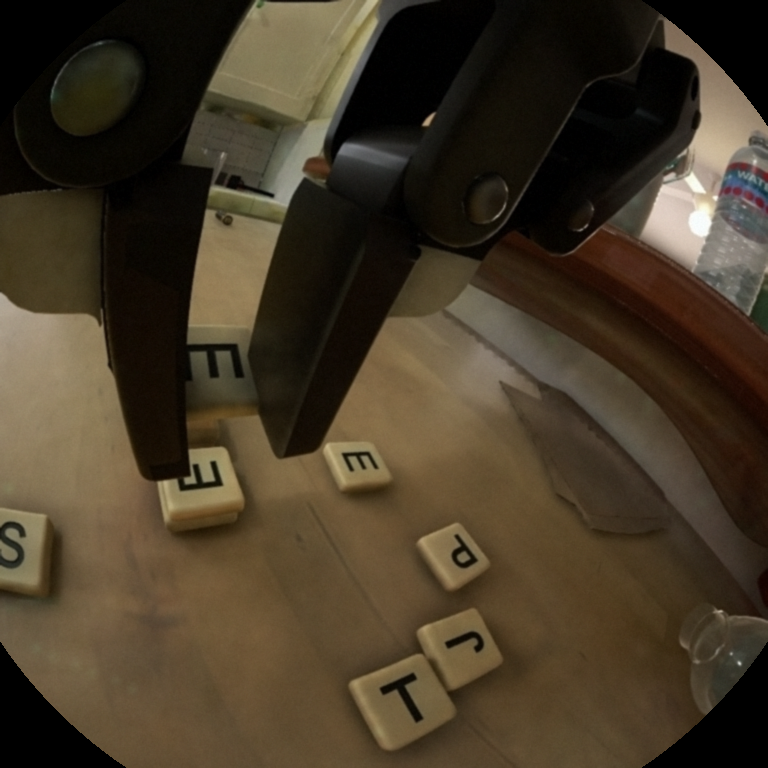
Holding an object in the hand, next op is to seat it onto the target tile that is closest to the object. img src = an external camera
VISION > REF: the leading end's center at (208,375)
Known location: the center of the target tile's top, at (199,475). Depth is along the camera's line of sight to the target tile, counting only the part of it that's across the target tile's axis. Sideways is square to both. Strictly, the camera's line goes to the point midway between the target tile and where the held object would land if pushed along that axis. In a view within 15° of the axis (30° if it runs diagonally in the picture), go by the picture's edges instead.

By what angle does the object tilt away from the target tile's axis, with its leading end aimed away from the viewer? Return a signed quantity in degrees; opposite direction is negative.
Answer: +18.4
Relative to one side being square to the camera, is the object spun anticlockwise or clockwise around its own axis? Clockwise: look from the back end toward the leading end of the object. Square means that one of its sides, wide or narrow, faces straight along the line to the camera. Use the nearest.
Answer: Anticlockwise
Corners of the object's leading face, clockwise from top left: (159,338), (246,338), (265,415), (162,425)
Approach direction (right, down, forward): [-0.40, 0.80, 0.45]
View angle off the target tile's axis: 38.1 degrees
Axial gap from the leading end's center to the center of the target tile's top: 29.4 mm
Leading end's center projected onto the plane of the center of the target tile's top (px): (200,474)
